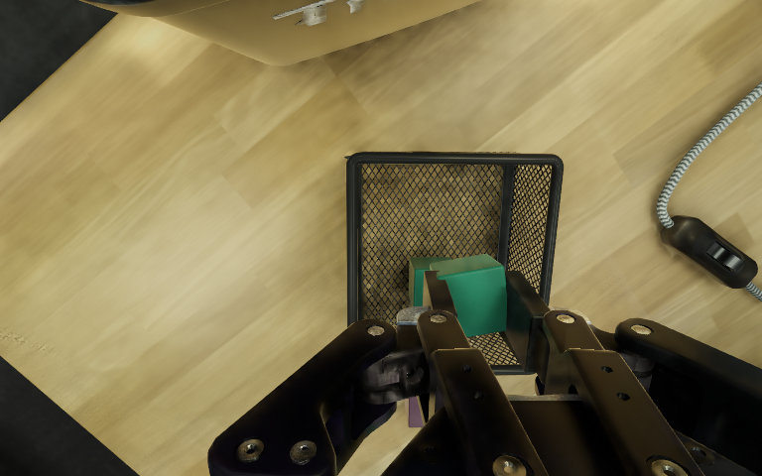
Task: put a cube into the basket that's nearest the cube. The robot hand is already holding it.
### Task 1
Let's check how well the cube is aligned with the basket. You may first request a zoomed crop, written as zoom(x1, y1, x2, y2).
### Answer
zoom(240, 26, 690, 476)
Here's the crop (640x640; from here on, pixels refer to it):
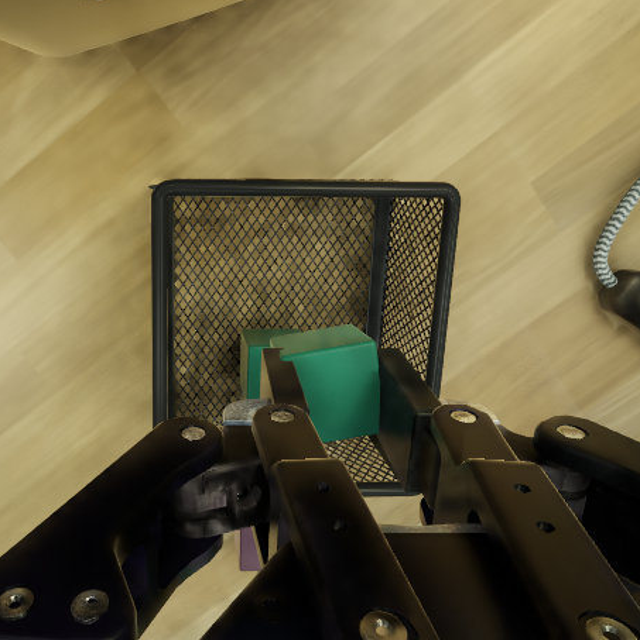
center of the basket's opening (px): (300, 350)
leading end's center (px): (316, 370)
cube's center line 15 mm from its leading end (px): (325, 385)
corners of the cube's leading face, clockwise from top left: (268, 336), (352, 322), (362, 404), (281, 417)
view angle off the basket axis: 22°
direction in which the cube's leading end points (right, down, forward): [0.01, -0.16, 0.99]
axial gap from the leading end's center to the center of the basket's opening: 21.2 mm
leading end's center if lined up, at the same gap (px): (314, 373)
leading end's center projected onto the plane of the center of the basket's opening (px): (301, 348)
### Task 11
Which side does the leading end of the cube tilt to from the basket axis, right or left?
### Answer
right
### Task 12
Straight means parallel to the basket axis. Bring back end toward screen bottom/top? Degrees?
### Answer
Toward screen bottom, 5°
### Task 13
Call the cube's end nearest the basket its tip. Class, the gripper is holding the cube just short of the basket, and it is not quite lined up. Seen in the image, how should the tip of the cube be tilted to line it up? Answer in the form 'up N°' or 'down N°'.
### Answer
up 5°
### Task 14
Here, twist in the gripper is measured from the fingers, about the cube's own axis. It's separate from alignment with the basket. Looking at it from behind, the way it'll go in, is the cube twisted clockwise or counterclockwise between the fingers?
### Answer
counterclockwise
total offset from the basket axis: 0.8 mm
